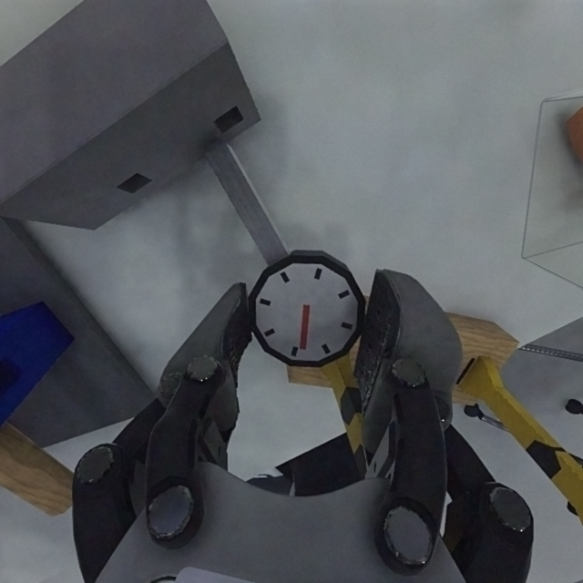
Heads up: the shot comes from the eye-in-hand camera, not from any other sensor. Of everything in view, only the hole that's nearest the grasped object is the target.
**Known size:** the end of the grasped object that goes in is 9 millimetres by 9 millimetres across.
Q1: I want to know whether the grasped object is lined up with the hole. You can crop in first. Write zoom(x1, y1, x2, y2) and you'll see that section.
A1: zoom(120, 90, 280, 250)
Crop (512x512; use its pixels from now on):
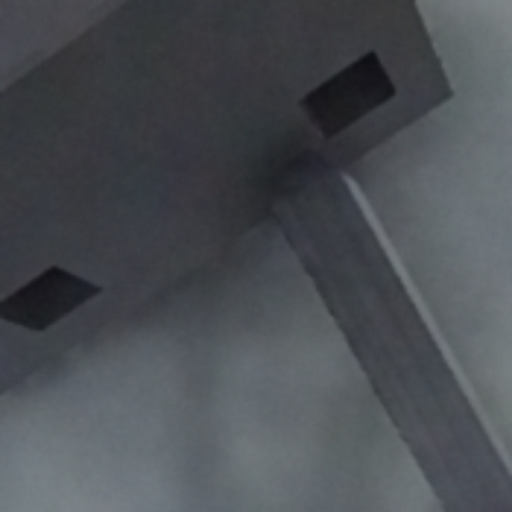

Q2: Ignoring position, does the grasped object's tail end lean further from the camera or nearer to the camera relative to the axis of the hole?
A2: further

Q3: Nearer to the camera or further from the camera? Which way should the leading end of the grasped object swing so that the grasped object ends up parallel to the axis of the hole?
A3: further

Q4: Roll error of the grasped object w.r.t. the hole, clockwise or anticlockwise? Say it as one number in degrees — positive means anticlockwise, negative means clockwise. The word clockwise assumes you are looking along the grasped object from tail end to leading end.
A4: +3

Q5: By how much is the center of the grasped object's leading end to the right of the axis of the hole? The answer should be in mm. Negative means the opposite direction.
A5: -8.7

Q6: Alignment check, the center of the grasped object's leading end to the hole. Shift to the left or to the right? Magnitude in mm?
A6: 8.7 mm right

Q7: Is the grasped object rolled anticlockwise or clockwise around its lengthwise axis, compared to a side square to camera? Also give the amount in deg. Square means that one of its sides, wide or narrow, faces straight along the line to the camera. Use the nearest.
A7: 10 deg anticlockwise

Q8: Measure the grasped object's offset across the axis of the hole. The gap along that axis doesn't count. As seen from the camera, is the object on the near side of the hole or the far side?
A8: far

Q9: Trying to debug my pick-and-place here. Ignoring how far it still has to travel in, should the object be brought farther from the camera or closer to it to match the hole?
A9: Closer
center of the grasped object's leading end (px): [297, 164]
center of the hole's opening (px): [348, 97]
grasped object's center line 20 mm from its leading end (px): [387, 323]
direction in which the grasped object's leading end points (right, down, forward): [-0.49, -0.86, -0.16]
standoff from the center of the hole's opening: 0.5 mm
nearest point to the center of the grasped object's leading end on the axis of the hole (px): [350, 101]
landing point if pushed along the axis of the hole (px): [295, 161]
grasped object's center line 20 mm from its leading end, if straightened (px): [383, 317]
